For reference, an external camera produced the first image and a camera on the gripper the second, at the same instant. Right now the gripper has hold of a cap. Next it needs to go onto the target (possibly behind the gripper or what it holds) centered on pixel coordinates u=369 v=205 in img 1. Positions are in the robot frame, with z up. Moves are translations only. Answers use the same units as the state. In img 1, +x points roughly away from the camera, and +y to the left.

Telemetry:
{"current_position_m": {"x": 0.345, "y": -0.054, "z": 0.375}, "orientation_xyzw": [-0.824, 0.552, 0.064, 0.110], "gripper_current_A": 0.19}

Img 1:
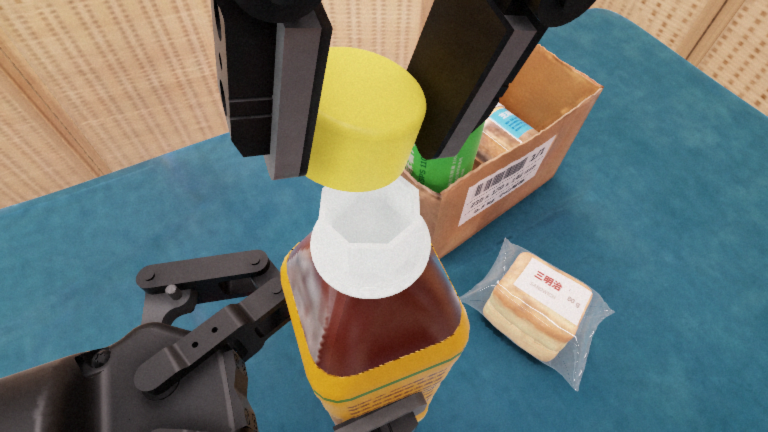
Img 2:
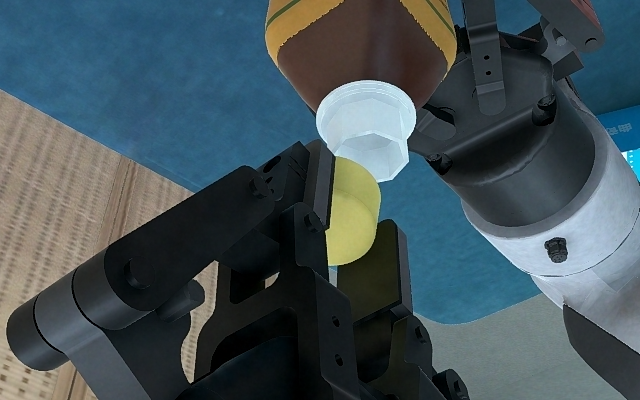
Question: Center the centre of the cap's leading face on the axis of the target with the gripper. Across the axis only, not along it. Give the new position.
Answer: {"x": 0.331, "y": -0.060, "z": 0.375}
